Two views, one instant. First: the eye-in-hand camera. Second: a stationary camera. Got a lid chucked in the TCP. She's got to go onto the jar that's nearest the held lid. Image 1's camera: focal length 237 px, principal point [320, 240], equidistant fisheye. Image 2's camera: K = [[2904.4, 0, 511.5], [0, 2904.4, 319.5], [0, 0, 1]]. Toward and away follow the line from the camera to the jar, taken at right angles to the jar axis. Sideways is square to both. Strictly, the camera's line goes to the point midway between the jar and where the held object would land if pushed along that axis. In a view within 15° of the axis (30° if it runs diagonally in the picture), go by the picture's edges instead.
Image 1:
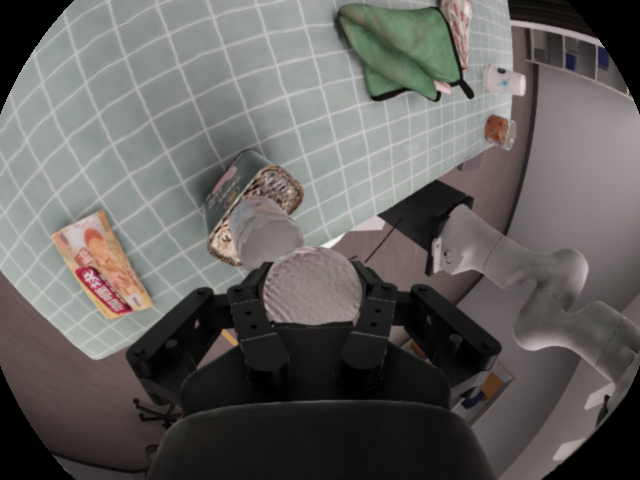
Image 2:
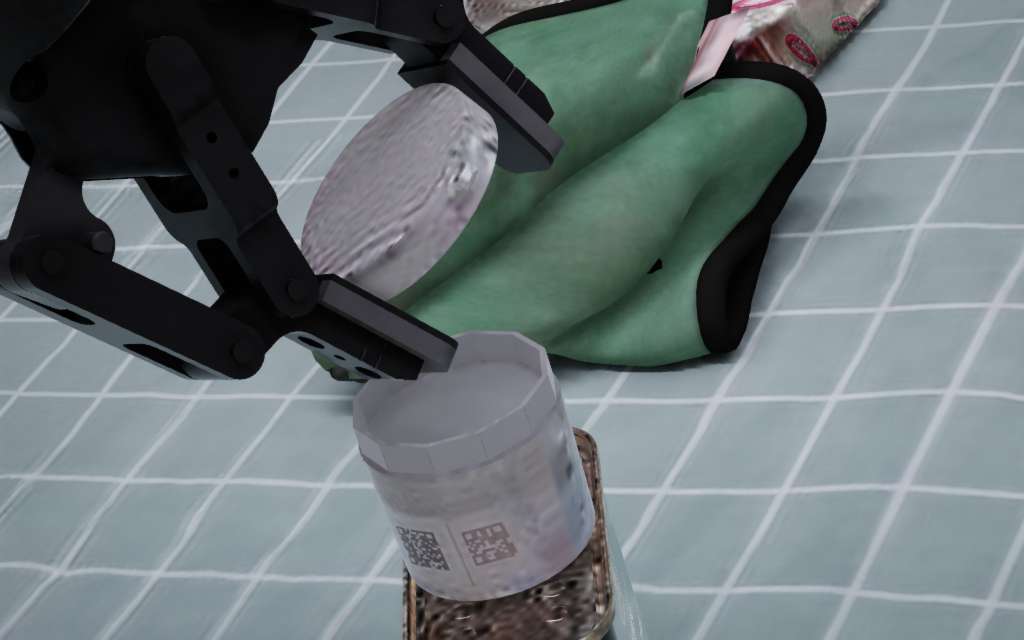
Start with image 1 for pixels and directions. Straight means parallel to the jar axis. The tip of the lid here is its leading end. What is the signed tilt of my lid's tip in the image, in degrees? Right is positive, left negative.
18°
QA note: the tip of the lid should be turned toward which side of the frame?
Left
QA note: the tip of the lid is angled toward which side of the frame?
Right
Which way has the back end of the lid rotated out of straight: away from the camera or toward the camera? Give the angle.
Toward the camera, 26°
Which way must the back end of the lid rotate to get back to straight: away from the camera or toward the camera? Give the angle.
Away from the camera, 26°
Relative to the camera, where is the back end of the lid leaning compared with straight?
Toward the camera
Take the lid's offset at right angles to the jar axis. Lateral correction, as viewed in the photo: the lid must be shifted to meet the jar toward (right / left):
Left
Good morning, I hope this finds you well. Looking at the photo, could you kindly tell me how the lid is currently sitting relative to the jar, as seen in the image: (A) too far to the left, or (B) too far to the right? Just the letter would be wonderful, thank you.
B
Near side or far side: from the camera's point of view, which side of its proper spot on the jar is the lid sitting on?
Far side
